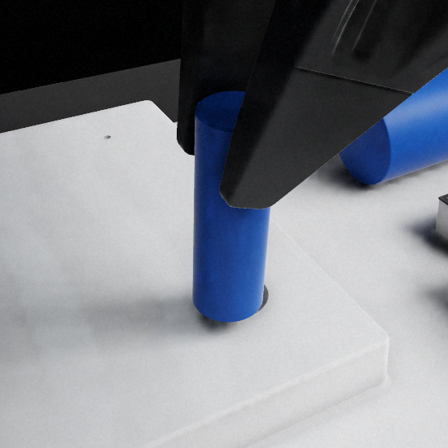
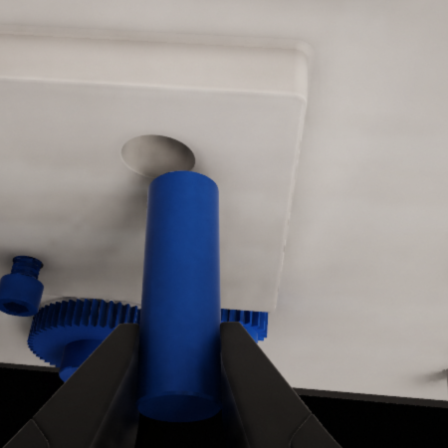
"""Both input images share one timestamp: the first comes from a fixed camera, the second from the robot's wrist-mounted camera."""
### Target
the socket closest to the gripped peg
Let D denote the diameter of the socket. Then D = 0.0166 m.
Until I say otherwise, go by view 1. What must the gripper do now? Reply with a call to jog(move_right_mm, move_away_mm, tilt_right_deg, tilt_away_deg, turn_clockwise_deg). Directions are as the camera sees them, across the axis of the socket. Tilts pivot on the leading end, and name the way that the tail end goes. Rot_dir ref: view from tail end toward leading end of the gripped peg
jog(1.4, 7.5, -4, 4, 0)
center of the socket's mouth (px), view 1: [233, 295]
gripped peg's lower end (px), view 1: [227, 298]
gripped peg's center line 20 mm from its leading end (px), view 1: [231, 229]
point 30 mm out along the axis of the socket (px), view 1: [228, 189]
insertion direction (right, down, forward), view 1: [0.01, 0.87, 0.49]
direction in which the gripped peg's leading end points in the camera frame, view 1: [-0.07, 0.84, 0.54]
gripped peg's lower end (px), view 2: [183, 190]
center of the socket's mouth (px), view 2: [157, 158]
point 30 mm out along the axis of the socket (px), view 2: [138, 277]
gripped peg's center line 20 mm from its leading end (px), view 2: [181, 267]
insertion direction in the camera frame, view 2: [0.09, -0.81, 0.58]
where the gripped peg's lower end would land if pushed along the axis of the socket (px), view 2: [186, 170]
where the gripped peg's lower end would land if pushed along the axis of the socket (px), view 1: [228, 316]
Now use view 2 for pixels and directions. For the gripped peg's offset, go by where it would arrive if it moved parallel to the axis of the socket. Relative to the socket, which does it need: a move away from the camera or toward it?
toward
